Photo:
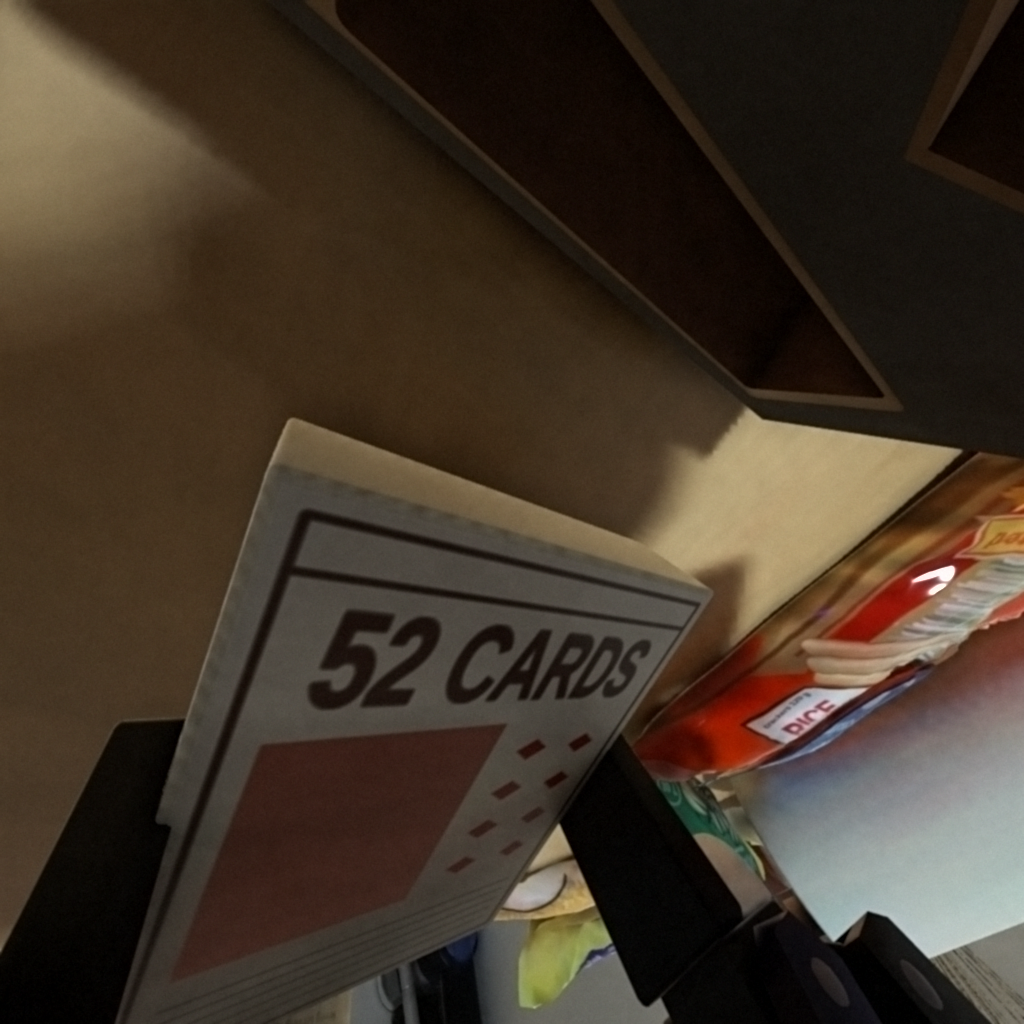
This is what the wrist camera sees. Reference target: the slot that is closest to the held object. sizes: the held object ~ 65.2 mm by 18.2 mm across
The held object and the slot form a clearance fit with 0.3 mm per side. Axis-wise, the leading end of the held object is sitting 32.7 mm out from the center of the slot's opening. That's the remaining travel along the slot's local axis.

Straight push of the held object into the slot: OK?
Not yet. Roll the held object 6 deg anticlockwise, as seen from its tail end. Move the held object 2 mm to the left and 7 mm nearer to the camera. Then slide it straight in.
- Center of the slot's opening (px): (666, 247)
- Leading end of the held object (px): (549, 522)
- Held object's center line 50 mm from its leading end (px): (413, 778)
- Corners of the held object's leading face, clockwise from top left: (288, 414), (640, 541), (717, 592), (268, 464)
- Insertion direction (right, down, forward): [0.43, -0.88, -0.20]
